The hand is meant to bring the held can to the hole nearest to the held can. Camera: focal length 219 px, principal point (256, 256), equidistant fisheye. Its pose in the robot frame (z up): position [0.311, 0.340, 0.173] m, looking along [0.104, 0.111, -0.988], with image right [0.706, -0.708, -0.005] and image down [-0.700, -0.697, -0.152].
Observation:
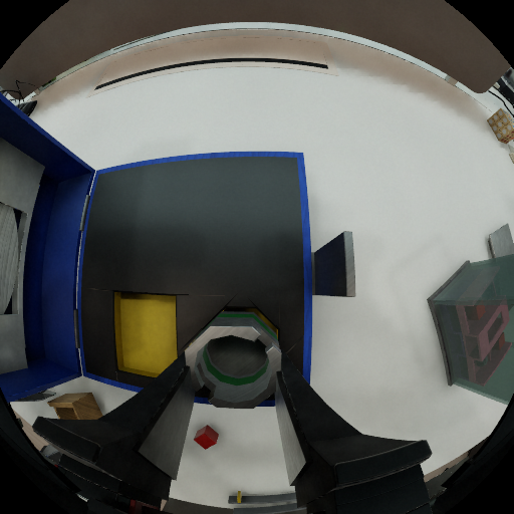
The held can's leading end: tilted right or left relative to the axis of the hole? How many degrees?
left, 2 degrees
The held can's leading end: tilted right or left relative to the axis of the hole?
left
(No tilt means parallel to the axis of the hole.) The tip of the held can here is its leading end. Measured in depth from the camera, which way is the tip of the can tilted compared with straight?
Toward the camera
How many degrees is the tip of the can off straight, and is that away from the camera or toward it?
6°, toward the camera
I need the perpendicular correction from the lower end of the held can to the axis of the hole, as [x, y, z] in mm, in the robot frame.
[0.3, -0.6, 0.0]
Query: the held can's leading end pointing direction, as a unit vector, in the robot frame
[0.08, 0.08, -0.99]
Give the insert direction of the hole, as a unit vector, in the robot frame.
[0.00, 0.00, -1.00]
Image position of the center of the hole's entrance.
(240, 345)
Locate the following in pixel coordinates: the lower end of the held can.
(238, 347)
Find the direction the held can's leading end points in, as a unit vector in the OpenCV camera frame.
[0.00, 0.04, 1.00]
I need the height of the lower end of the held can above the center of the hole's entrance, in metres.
0.006 m
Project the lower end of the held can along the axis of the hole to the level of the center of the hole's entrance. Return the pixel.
(239, 344)
